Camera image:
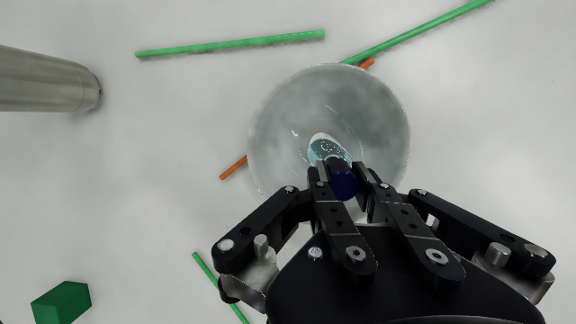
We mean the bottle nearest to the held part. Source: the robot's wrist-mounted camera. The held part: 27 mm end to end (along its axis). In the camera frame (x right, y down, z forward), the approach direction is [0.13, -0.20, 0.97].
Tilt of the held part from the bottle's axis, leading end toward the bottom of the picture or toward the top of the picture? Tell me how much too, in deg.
Up, 12°
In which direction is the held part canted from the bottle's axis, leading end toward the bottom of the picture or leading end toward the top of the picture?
Up
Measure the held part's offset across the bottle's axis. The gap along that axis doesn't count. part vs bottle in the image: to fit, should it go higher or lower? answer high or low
high
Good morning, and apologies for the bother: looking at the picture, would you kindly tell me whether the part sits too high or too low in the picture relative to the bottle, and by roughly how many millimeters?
Too low, by 4.1 mm
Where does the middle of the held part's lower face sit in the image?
(335, 171)
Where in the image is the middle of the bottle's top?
(332, 162)
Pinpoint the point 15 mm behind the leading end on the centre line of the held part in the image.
(339, 179)
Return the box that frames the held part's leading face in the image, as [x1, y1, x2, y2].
[321, 157, 350, 183]
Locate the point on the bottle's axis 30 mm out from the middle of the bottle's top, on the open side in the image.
(335, 170)
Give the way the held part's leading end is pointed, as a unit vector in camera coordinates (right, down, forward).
[0.03, -0.40, 0.92]
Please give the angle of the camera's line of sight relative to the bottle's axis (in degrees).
12°
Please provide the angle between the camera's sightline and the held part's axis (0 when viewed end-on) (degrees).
28°
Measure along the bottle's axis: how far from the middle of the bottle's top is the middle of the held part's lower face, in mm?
Can't tell exactly from nearly end-on: about 3 to 23 mm. A side view would settle it.
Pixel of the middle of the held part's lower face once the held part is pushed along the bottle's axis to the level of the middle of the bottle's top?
(334, 167)
